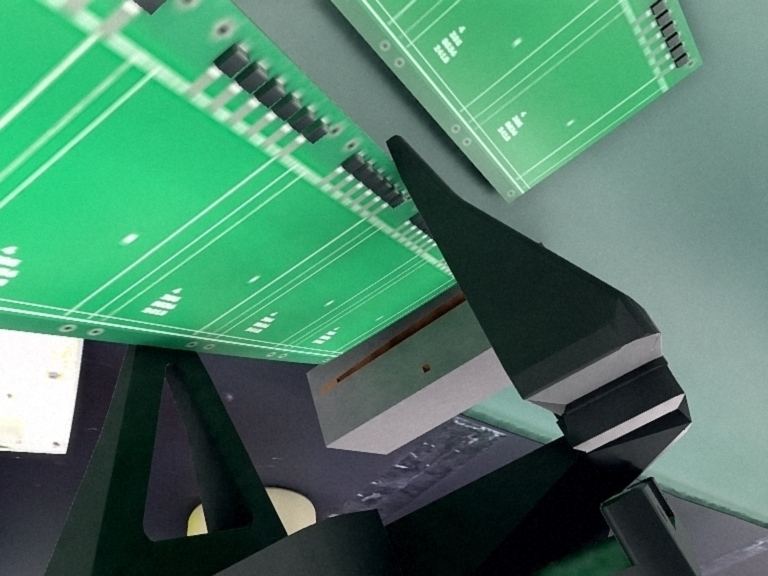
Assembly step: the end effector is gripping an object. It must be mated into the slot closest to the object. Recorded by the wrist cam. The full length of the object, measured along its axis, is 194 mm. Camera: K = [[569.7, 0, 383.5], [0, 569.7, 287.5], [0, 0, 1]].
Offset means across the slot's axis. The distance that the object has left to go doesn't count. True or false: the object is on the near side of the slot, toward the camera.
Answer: False
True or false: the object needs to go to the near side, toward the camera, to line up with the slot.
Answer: True
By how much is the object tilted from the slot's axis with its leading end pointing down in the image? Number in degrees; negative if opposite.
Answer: -2.2
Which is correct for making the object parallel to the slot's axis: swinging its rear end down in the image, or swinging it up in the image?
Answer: up
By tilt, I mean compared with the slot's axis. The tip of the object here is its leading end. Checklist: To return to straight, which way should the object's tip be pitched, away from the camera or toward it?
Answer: The tip should be pitched 14.1° toward the camera.
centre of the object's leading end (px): (404, 313)
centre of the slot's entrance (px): (411, 330)
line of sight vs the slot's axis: 35.5°
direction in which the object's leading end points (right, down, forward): [0.40, 0.18, 0.90]
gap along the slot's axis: 6 mm
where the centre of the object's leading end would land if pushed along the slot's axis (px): (411, 317)
